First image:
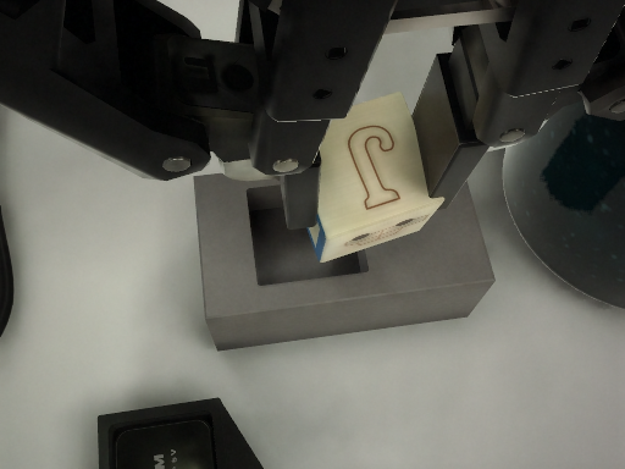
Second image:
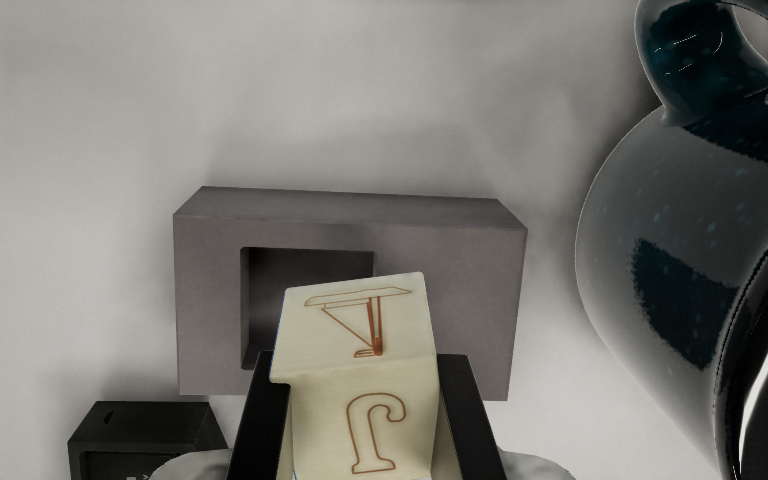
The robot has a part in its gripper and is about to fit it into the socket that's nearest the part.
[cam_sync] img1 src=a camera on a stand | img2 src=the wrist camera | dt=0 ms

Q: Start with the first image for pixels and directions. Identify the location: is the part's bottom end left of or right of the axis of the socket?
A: Right
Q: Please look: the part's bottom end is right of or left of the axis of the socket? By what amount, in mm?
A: 12 mm right
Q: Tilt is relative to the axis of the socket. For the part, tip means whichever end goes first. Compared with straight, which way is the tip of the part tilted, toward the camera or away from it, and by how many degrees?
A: Away from the camera, 11.8°
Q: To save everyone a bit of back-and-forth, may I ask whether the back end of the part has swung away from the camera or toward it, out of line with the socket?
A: Toward
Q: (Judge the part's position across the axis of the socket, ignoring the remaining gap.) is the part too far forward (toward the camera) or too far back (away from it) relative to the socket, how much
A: too far back, 4 mm
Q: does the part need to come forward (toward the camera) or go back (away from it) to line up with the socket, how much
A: forward, 4 mm
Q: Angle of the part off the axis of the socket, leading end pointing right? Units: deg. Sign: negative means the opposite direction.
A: -2.1
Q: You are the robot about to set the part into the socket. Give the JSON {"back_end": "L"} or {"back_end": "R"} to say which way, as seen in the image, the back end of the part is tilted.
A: {"back_end": "R"}
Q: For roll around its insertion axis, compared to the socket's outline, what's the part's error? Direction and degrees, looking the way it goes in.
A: Counterclockwise 11.0°
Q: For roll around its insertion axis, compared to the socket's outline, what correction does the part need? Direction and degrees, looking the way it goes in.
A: Clockwise 11.0°
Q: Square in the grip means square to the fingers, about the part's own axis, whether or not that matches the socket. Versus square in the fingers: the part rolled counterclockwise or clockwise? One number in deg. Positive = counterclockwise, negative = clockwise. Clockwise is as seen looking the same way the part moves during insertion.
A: 10.4
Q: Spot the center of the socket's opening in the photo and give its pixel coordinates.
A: (305, 229)
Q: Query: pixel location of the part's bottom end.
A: (352, 198)
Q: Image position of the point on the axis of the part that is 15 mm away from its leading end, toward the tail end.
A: (358, 181)
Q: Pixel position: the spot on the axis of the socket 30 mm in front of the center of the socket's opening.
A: (308, 177)
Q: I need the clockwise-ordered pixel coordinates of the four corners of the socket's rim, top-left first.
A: (245, 188), (350, 176), (369, 271), (257, 286)
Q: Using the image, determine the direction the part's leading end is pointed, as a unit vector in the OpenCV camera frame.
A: [-0.04, 0.23, 0.97]
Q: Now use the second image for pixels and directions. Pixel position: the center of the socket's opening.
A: (307, 312)
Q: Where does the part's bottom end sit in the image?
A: (362, 333)
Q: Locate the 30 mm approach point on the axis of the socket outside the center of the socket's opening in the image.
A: (300, 369)
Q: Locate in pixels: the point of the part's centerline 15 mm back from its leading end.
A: (363, 377)
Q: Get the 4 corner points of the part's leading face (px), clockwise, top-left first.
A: (284, 286), (422, 269), (435, 377), (308, 392)
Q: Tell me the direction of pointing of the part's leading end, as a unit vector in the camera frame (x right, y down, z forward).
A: [-0.03, -0.47, 0.88]
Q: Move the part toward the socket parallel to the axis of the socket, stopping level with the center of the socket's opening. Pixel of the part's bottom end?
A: (361, 310)
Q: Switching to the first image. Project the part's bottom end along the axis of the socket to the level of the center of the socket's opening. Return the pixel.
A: (348, 221)
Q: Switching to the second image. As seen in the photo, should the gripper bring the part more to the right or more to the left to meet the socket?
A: It should bring it more to the left.
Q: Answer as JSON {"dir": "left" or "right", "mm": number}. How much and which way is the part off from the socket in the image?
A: {"dir": "right", "mm": 13}
